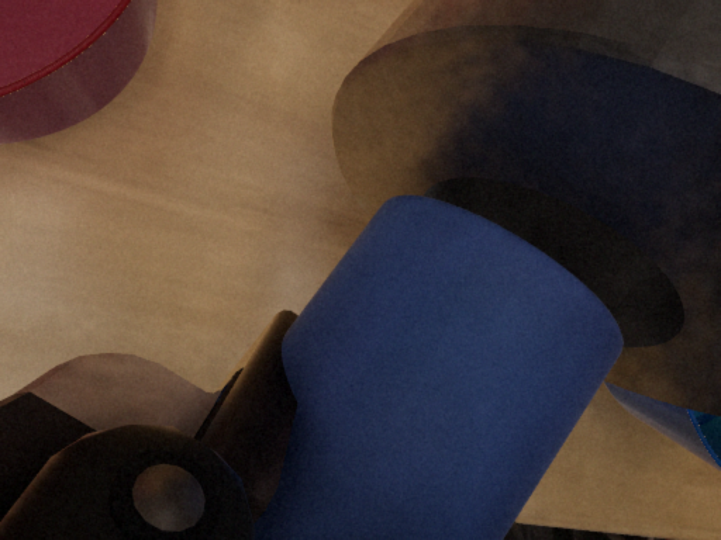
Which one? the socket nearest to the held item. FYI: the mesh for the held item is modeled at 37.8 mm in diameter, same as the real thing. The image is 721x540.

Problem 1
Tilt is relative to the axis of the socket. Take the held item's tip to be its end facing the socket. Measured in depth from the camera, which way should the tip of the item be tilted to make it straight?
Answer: Away from the camera

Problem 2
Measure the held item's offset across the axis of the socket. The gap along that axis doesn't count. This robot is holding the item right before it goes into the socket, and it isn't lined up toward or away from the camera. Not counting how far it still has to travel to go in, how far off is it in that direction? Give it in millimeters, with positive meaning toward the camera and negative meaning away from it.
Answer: +2.3 mm

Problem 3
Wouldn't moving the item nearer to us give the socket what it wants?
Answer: No

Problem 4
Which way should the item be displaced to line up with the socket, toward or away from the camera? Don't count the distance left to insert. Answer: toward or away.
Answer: away

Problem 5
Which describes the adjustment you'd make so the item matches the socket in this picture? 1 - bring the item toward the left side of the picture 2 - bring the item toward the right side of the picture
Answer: 2
